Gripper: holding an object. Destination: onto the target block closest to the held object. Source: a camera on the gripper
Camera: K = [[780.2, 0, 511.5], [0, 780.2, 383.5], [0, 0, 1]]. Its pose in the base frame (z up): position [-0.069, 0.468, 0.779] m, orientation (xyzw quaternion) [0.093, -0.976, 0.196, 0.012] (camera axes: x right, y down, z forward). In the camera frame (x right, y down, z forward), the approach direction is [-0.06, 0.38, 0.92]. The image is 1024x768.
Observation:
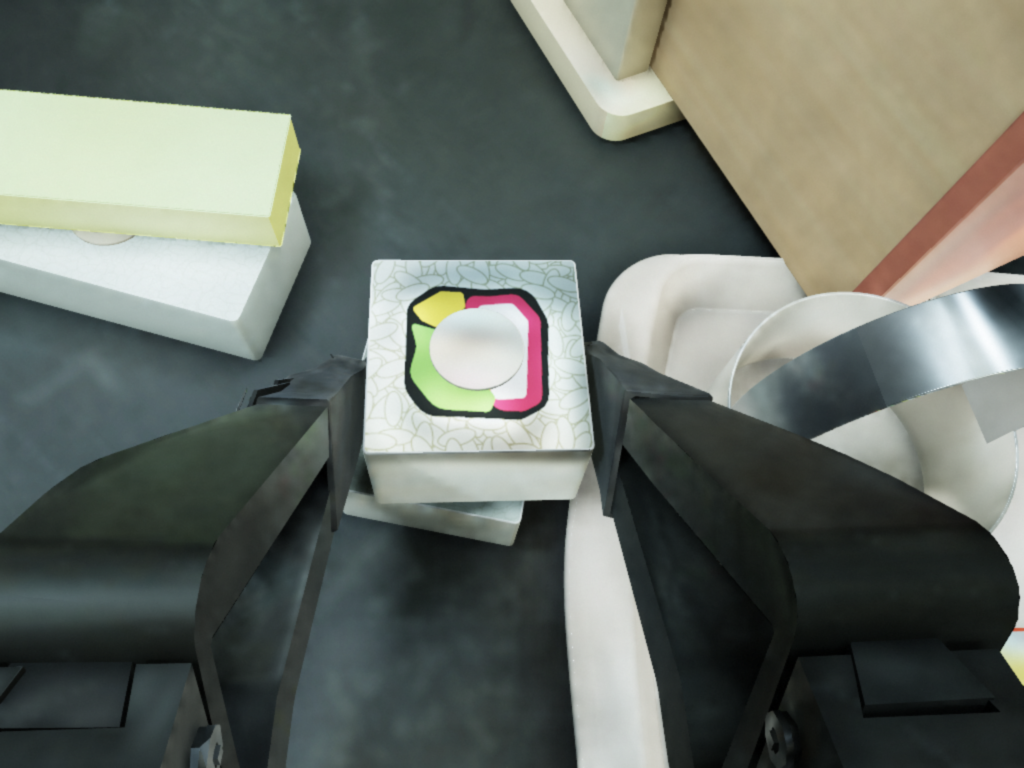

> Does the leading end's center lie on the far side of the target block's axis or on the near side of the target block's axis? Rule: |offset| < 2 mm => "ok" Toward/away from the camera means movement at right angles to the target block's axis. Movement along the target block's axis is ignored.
ok

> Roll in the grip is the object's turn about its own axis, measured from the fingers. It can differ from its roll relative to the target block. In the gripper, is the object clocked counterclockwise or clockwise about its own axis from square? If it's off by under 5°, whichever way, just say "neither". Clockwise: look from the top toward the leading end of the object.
neither

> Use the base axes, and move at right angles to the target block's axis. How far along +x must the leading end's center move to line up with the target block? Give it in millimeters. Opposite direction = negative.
6

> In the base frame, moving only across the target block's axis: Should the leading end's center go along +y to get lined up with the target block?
yes

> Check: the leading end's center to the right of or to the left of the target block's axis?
right

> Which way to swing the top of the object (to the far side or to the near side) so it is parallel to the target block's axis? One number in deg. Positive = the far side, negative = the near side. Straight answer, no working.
-6

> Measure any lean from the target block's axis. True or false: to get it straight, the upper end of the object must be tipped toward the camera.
True

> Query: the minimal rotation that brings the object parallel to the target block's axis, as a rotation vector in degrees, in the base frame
[-6, -1, 0]

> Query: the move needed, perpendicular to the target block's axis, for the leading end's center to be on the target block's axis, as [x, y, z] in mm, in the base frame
[6.1, 1.0, 0.0]

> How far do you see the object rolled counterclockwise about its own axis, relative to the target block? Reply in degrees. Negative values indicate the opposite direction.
13

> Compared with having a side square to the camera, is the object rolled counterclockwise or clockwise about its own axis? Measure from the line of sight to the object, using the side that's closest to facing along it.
counterclockwise
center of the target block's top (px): [443, 415]
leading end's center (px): [474, 410]
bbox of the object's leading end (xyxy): [375, 328, 576, 505]
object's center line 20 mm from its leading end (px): [476, 358]
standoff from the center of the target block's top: 4 mm
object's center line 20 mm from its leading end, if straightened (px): [476, 370]
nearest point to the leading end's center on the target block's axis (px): [442, 409]
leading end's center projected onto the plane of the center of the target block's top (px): [474, 417]
